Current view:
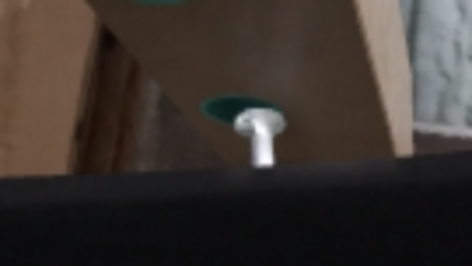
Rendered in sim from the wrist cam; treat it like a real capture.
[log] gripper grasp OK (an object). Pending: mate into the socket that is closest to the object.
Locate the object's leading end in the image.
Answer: [259, 120]
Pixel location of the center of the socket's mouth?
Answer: [241, 111]
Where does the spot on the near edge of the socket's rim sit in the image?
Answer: [242, 98]
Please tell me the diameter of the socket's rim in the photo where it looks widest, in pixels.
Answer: 71
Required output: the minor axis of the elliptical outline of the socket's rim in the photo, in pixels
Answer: 25
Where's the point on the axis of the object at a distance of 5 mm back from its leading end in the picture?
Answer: [261, 142]
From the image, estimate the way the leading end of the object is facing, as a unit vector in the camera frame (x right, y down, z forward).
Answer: [-0.02, -0.81, 0.58]
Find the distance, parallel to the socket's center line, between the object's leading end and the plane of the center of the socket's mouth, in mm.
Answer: 2 mm
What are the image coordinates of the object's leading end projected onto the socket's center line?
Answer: [241, 120]
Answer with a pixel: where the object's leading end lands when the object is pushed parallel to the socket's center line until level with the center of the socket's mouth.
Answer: [260, 111]
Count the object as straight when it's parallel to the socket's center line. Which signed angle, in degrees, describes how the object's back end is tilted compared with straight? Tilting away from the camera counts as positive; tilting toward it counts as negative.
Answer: -8°
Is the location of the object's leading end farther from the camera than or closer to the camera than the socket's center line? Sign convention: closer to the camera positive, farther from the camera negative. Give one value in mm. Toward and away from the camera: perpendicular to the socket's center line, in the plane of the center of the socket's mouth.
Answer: 1
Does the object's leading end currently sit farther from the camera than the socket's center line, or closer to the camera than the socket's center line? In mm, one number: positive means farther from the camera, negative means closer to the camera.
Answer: -1
